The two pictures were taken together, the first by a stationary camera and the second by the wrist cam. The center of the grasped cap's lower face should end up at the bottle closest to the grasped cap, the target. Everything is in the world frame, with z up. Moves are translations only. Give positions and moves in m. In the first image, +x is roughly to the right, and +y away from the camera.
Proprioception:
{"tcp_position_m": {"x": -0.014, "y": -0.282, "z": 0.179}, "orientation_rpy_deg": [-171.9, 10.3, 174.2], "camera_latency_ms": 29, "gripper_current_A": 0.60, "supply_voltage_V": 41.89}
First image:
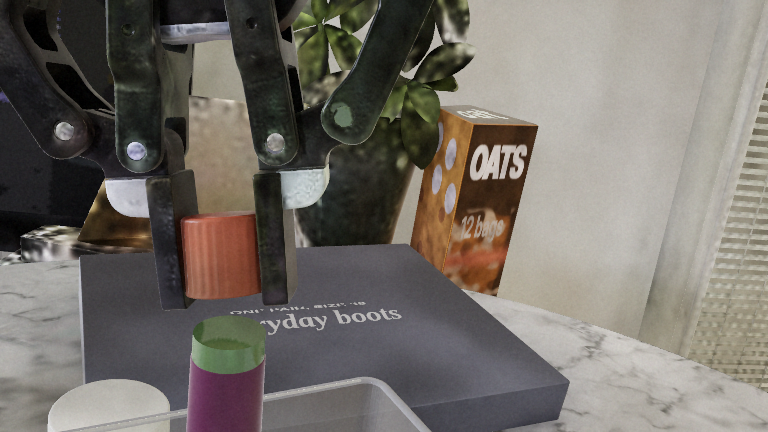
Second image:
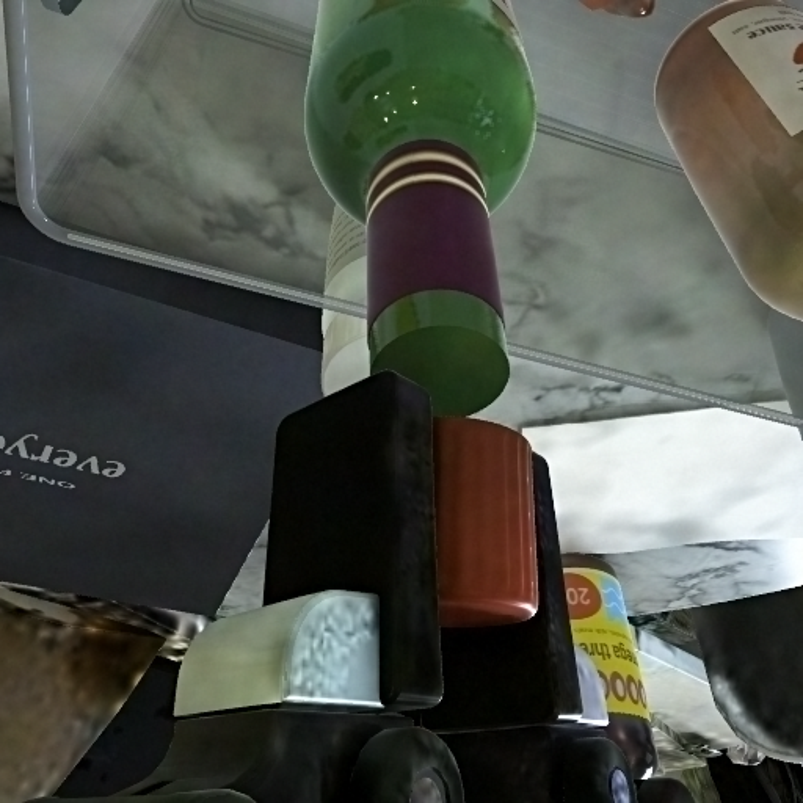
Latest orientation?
[-171.9, 10.3, 174.2]
